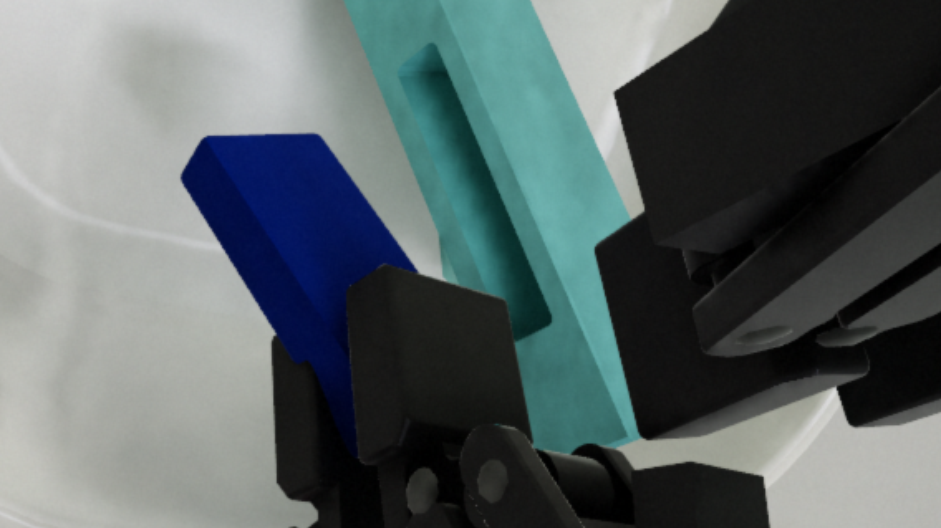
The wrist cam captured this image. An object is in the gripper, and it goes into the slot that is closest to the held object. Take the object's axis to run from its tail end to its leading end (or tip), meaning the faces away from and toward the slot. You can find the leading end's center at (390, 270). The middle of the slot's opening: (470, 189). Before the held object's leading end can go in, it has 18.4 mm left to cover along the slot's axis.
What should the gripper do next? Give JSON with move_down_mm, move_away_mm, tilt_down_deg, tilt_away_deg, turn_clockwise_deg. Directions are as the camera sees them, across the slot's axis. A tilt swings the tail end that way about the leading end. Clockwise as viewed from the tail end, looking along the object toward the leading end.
{"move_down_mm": -9.3, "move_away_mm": 0.5, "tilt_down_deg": 0, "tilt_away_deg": 0, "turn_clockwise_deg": 17}

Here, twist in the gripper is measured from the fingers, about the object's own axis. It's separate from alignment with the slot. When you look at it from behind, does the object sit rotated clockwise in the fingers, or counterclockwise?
counterclockwise

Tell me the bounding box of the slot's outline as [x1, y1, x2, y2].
[395, 39, 554, 345]

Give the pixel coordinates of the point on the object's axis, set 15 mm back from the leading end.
(302, 283)

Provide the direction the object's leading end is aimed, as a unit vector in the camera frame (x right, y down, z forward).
[0.69, -0.06, 0.72]

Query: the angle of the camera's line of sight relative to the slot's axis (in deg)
39.4 degrees

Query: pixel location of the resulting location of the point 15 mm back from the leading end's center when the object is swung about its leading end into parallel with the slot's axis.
(302, 284)

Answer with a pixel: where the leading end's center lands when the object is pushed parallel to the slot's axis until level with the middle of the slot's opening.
(482, 255)

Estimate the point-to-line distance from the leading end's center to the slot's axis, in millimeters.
9 mm
